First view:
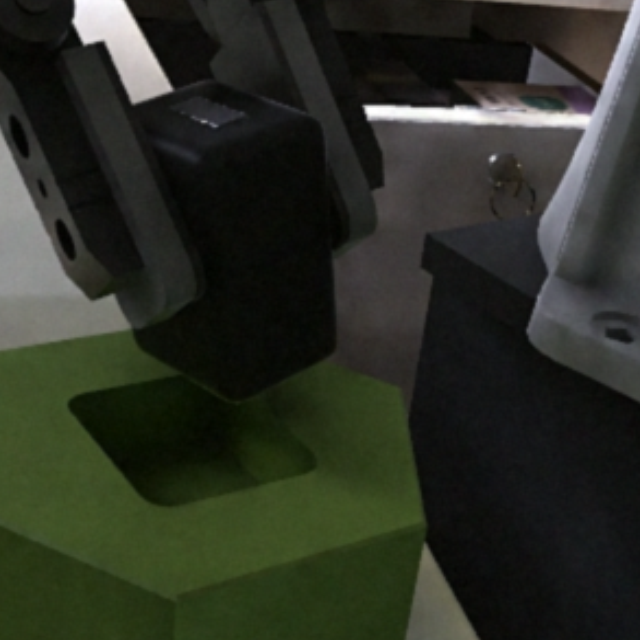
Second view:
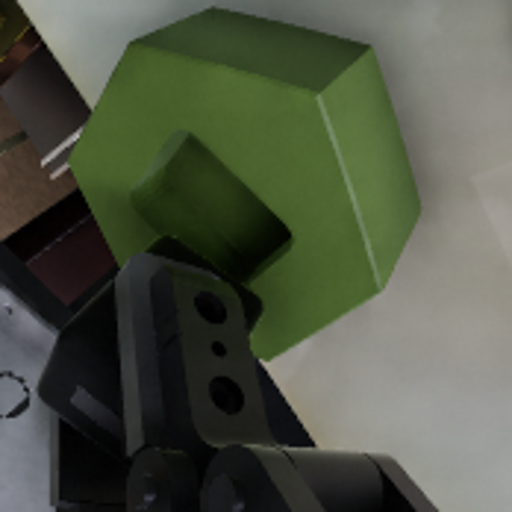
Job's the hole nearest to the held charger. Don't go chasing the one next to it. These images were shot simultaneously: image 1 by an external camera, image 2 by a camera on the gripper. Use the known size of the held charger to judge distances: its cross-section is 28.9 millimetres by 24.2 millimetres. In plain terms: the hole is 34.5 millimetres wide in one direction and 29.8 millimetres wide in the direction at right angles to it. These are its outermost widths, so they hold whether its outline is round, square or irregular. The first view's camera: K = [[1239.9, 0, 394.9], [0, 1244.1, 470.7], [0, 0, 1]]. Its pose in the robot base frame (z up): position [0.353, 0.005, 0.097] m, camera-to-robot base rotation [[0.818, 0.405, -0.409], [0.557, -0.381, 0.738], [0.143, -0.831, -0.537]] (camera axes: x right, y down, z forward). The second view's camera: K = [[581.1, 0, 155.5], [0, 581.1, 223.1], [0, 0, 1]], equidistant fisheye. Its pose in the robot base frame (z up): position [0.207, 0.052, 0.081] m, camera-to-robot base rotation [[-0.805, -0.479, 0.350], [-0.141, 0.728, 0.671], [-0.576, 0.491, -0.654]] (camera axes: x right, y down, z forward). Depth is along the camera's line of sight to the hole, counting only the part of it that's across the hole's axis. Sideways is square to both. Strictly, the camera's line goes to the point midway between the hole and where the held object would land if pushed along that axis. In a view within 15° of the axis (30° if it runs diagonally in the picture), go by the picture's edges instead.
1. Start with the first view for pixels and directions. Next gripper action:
Tilt the held charger's tail end 10 degrees right and 3 degrees to the far side, pivoting on its leading end. Roll it 10 degrees clockwise, as seen from its tail end. Move the held charger 6 mm left and 16 mm to the near side. Then push it straight in.

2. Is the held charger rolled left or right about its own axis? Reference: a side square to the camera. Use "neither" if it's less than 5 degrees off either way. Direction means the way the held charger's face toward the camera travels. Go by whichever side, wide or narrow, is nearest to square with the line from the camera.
right
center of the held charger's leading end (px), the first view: (237, 355)
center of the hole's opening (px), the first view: (191, 432)
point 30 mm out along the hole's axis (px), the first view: (203, 257)
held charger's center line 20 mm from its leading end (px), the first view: (224, 246)
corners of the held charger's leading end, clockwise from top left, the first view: (133, 352), (238, 303), (342, 357), (236, 414)
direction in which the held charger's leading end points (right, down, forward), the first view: [0.03, 0.80, 0.60]
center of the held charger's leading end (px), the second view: (197, 295)
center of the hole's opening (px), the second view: (205, 218)
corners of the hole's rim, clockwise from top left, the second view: (179, 121), (301, 240), (226, 302), (124, 200)
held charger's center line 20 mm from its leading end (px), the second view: (157, 345)
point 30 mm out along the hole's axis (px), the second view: (121, 297)
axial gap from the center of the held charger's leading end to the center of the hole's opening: 6 mm
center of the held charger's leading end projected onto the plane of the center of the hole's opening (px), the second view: (210, 281)
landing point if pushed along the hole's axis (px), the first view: (235, 384)
